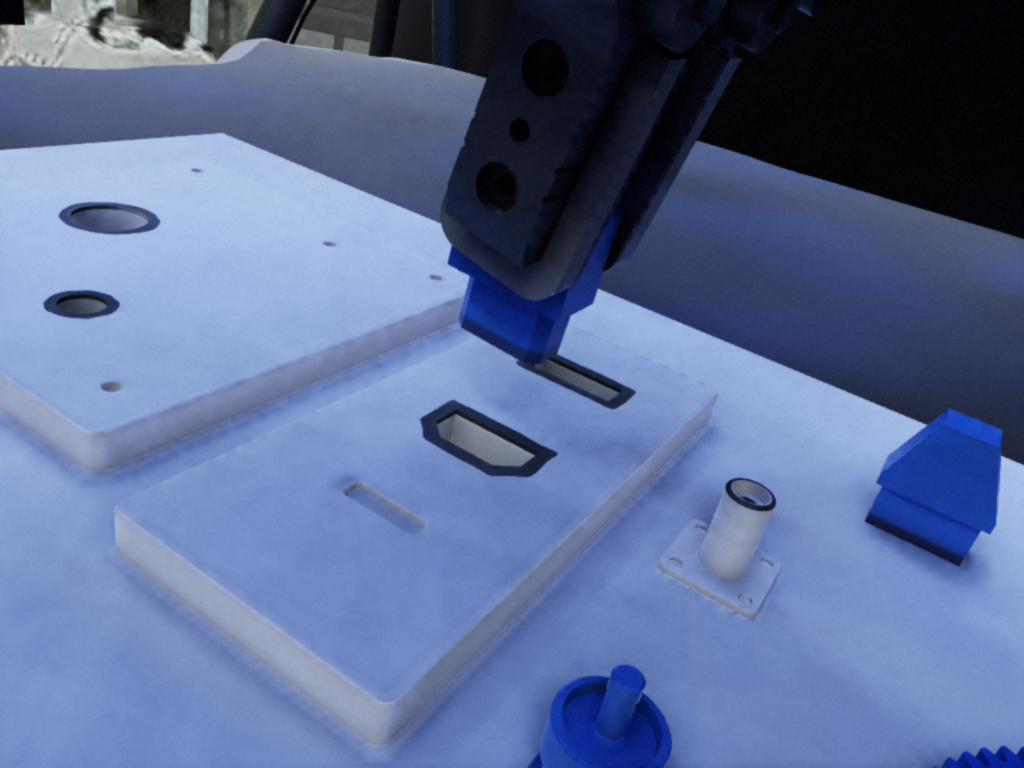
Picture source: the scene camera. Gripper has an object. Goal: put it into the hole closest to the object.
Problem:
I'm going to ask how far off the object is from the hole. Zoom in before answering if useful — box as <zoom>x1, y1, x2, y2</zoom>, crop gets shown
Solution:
<zoom>360, 310, 600, 550</zoom>
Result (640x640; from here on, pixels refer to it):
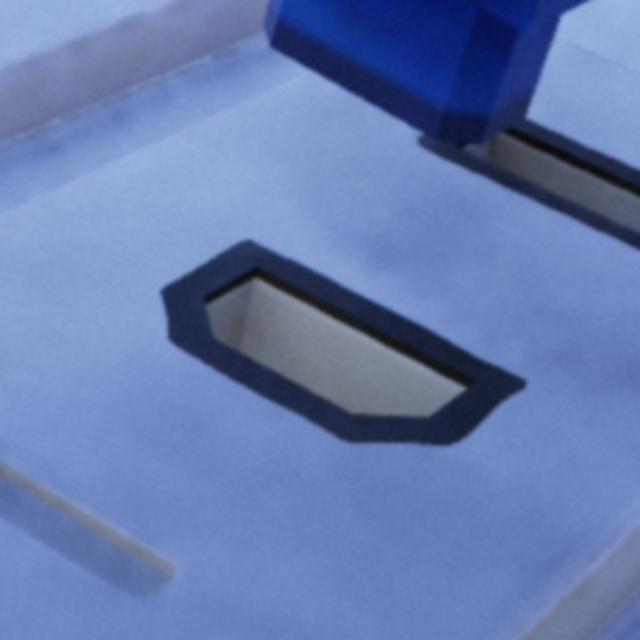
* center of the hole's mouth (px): (324, 346)

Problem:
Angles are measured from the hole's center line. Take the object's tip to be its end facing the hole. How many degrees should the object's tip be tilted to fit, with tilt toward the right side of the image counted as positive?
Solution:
4°
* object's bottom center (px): (385, 76)
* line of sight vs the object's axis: 62 deg
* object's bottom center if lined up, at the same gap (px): (384, 78)

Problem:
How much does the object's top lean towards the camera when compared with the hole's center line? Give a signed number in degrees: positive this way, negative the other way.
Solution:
3

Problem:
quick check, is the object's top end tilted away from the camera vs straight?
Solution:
no
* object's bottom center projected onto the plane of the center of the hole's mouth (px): (325, 343)
